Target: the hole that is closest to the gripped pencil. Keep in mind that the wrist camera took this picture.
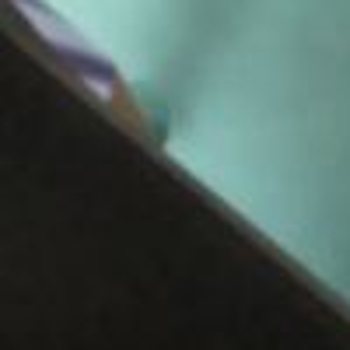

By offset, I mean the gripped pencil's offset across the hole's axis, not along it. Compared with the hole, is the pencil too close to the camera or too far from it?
Too close
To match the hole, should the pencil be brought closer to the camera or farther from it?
Farther
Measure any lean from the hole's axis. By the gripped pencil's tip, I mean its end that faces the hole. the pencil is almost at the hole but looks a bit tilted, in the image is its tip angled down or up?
its tip is angled down.
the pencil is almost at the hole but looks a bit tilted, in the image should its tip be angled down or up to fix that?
its tip should be angled up.
